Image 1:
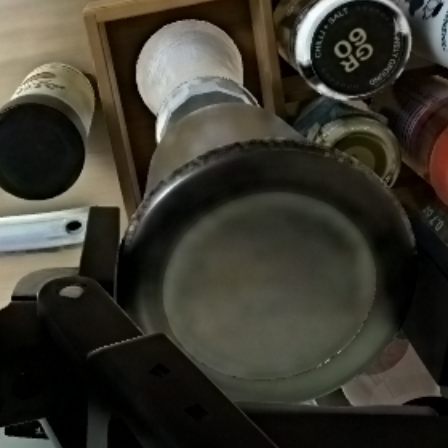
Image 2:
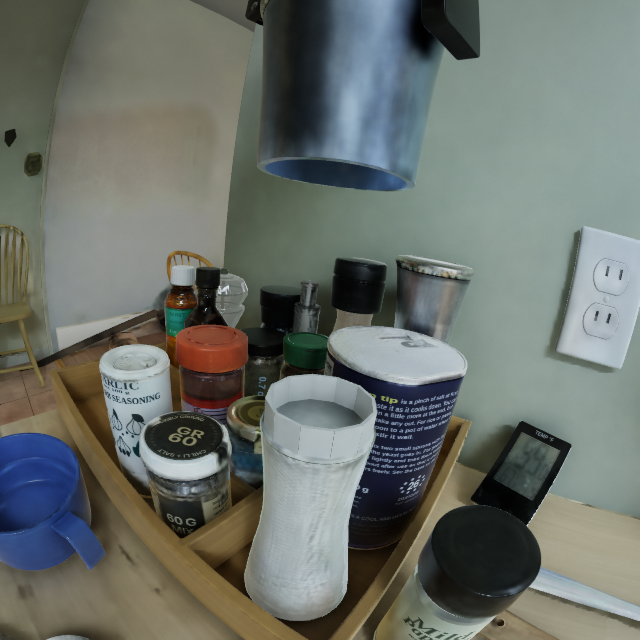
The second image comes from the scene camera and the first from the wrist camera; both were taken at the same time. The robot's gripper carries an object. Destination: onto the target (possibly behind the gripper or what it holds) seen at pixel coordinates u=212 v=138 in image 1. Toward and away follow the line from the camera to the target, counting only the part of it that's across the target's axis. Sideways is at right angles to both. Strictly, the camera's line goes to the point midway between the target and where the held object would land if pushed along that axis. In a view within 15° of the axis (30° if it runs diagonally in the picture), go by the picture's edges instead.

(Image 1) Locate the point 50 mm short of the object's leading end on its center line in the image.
(258, 260)

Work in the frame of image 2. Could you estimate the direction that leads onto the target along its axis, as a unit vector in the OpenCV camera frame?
[-0.11, 0.95, 0.28]

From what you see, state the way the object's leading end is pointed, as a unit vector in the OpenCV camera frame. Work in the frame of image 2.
[-0.12, 0.96, 0.26]

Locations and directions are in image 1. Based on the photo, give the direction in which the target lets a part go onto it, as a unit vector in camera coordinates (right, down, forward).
[-0.01, -0.30, 0.95]

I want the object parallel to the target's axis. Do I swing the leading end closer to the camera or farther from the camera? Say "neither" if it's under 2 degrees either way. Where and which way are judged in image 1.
neither

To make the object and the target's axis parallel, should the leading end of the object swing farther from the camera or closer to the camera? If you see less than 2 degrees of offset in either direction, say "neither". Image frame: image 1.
neither

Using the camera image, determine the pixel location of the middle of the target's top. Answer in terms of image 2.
(321, 398)

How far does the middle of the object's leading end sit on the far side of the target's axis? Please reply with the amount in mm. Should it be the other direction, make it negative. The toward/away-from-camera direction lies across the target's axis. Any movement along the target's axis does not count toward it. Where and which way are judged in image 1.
-11.9

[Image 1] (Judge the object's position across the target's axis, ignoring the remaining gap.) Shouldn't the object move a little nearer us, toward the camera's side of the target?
No

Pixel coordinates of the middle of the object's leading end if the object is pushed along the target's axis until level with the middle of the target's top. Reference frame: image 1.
(203, 112)

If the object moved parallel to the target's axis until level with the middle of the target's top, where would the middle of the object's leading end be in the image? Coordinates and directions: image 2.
(307, 411)

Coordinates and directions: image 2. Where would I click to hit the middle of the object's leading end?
(335, 176)

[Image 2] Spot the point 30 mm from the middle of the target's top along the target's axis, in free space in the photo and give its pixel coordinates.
(331, 325)

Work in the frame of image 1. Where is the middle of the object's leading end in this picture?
(228, 180)

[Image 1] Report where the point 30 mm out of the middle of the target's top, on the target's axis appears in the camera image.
(221, 161)

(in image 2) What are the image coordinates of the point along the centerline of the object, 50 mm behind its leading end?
(353, 40)
